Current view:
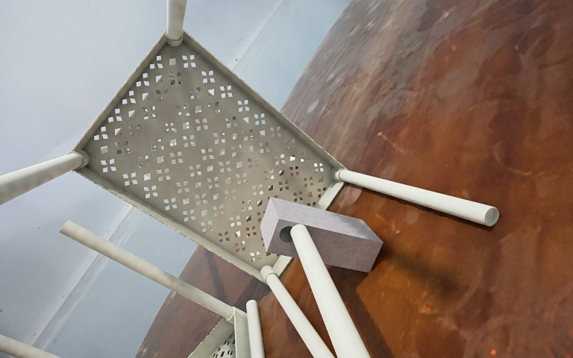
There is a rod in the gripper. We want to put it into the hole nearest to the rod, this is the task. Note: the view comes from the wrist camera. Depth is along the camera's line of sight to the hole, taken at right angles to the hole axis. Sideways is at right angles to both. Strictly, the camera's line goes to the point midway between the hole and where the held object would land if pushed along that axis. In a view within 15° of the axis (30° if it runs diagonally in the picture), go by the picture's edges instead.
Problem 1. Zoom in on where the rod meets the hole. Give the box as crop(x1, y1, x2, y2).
crop(260, 200, 360, 300)
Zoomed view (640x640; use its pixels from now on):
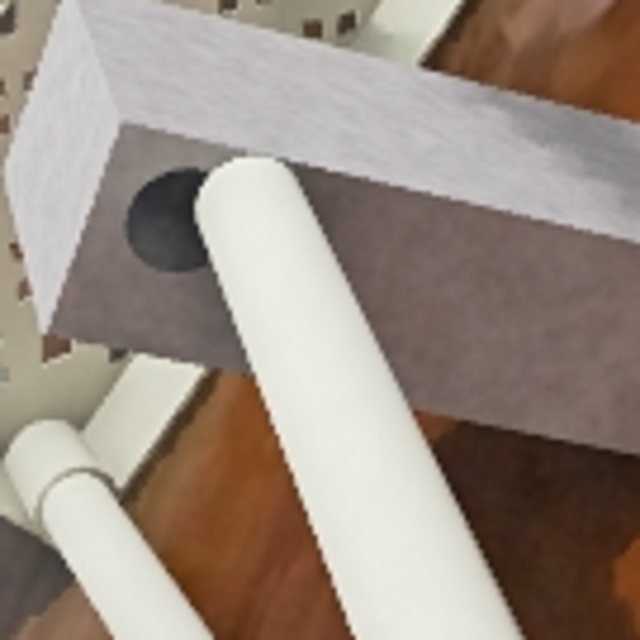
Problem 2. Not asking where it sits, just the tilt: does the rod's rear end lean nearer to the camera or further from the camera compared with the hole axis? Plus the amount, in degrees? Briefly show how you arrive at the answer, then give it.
Leading end at (248, 204)
50 mm back along its center line: (332, 398)
If it were straight, that would be at (339, 401)
The difference has a component of 5.8 px nearer to the camera
At about 6.83 px/mm, that's 5.8 / 6.83 = 0.8 mm
Its rear end leans asin(0.8 / 50) = 1° that way, so its leading end points further from the camera
Final answer: nearer, 1°
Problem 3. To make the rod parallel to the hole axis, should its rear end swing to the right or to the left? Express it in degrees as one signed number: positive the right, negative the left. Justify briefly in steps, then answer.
Leading end at (248, 204)
50 mm back along its center line: (332, 398)
If it were straight, that would be at (339, 401)
The difference has a component of 5.1 px to the left
At about 8.21 px/mm, that's 5.1 / 8.21 = 0.6 mm
Its rear end leans asin(0.6 / 50) = 1° that way, so its leading end points to the right
Final answer: +1
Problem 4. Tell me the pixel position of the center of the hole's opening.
(182, 221)
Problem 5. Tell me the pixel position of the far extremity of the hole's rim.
(202, 267)
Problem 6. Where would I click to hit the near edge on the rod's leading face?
(230, 160)
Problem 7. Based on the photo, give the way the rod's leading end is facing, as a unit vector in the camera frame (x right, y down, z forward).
[-0.17, -0.32, 0.93]
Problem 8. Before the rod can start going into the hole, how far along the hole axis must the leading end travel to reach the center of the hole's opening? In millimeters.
0.2 mm
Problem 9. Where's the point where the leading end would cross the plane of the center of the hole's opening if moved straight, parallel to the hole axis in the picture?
(248, 204)
